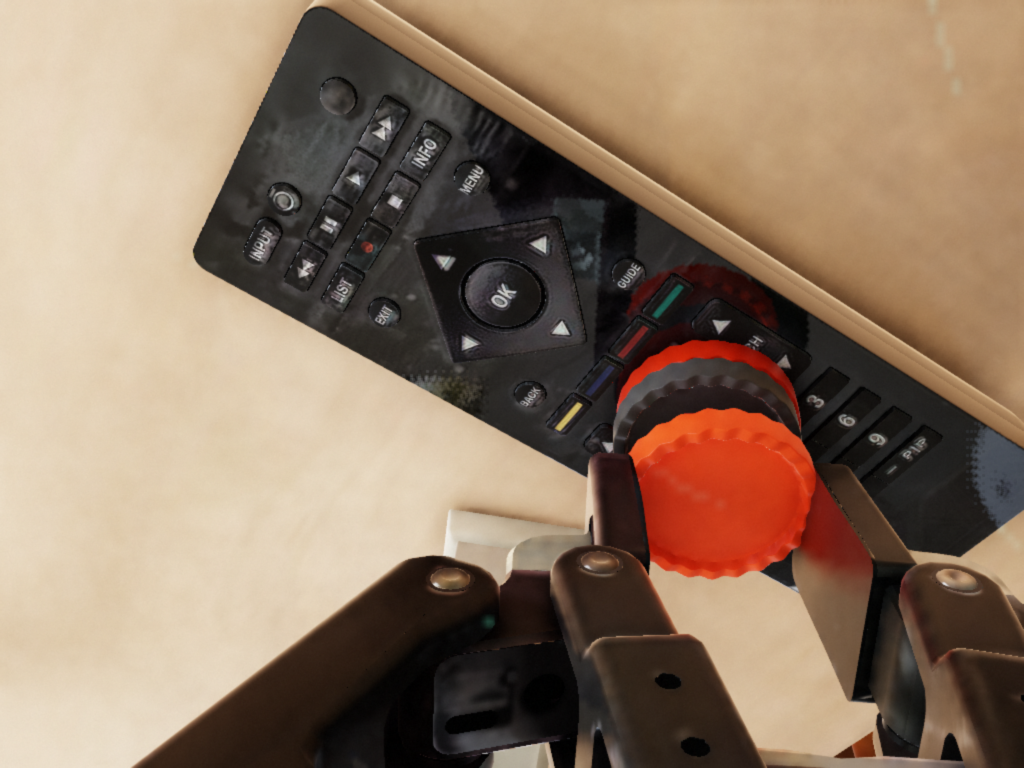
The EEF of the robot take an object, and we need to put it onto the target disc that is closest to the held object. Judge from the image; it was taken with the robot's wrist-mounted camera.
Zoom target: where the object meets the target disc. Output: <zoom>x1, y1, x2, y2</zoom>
<zoom>510, 250, 910, 650</zoom>
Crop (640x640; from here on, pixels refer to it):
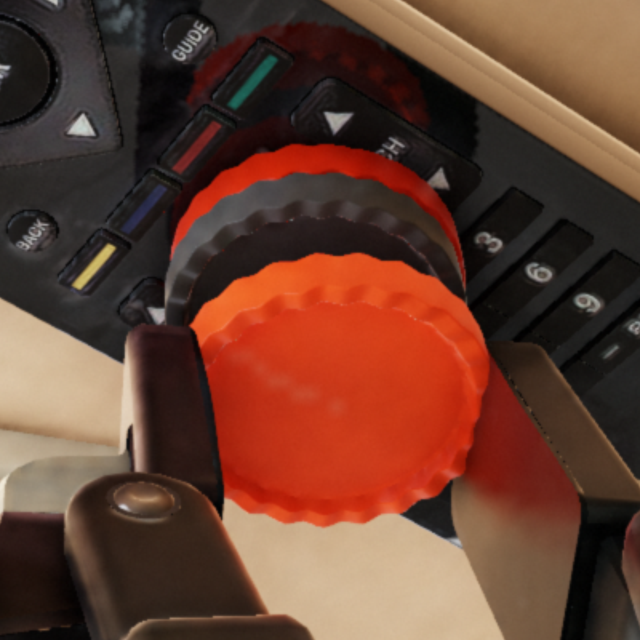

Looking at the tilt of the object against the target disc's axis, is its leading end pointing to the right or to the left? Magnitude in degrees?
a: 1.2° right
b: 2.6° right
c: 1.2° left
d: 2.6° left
d

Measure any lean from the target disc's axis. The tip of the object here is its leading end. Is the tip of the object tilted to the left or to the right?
The tip is tilted to the left.
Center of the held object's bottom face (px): (326, 374)
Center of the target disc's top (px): (314, 324)
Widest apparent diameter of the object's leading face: 316 px
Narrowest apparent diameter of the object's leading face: 234 px
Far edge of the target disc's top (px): (325, 434)
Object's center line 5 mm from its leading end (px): (332, 406)
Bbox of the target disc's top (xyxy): [164, 203, 467, 433]
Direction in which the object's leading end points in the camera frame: [0.05, -0.58, 0.82]
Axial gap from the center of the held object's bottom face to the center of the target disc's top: 8.7 mm
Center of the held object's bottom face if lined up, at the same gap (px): (319, 376)
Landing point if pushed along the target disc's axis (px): (320, 323)
